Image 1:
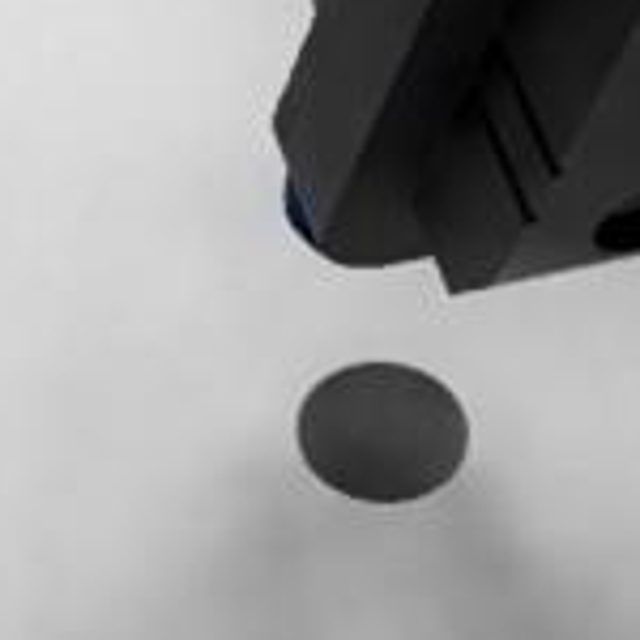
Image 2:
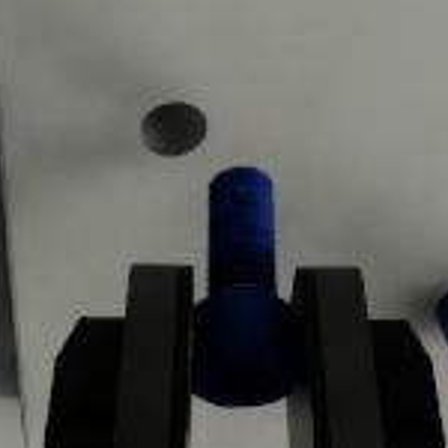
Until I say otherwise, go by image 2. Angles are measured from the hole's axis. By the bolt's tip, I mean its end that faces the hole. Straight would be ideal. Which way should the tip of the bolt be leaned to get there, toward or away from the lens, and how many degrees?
Away from the lens, 4°
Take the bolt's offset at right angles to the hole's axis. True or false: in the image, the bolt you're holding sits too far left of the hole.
False
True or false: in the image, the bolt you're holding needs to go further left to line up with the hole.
True
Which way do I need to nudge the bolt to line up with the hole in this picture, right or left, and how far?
Left, 6.4 mm
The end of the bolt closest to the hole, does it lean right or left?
It leans right.
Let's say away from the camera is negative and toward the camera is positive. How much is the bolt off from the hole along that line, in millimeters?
-2.7 mm
